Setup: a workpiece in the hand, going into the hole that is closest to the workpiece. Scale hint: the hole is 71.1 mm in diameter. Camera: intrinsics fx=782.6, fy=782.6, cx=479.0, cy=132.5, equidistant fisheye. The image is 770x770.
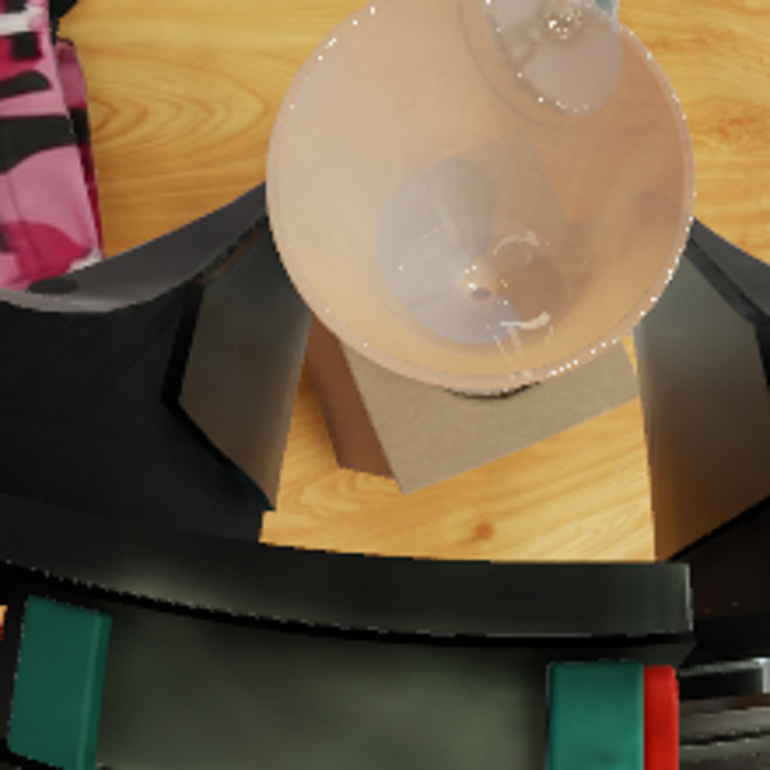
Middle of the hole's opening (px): (485, 316)
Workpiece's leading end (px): (480, 304)
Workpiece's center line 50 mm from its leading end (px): (480, 291)
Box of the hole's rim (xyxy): [400, 232, 570, 400]
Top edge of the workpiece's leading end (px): (480, 215)
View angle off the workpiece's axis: 5°
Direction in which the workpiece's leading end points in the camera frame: [0.00, 0.30, 0.96]
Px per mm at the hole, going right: 2.4
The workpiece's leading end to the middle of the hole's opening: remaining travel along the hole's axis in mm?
Can't tell exactly from nearly end-on: about 13 to 47 mm. A side view would help.
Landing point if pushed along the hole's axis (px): (480, 308)
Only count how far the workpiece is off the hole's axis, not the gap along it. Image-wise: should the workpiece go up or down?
Down
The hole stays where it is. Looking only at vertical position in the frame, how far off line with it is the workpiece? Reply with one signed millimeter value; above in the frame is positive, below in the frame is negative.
+3.1 mm
